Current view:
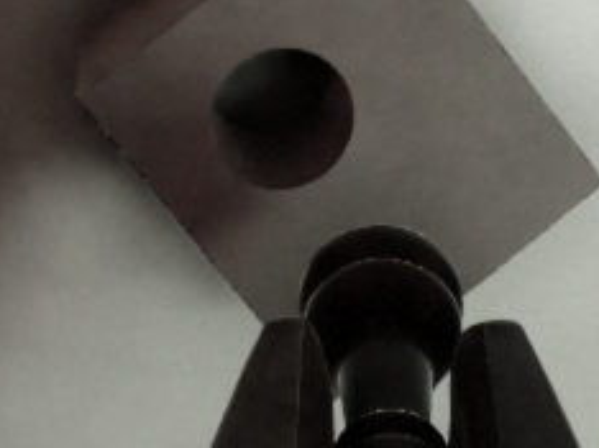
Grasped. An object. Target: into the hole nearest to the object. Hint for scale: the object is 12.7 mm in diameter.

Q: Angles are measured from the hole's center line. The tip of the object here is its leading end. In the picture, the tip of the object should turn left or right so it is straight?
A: left
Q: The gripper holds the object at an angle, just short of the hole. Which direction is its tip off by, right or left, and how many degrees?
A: Right, 11 degrees
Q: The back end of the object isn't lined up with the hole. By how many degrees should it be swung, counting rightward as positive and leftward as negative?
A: +11°
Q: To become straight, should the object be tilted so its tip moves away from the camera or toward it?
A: It should be tilted so its tip moves away from the camera.
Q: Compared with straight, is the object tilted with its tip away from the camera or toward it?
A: It's tilted with its tip toward the camera.
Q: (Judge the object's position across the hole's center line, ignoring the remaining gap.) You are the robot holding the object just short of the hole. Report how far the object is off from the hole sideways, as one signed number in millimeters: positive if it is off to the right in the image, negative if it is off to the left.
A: +3.2 mm
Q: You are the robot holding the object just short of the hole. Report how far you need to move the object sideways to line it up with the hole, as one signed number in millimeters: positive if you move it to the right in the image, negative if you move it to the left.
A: -3.2 mm
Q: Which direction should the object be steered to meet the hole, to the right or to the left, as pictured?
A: It should be steered to the left.
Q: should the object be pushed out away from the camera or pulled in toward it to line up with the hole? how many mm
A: pulled in toward the camera, 8.1 mm
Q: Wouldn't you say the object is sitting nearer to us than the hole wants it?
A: No
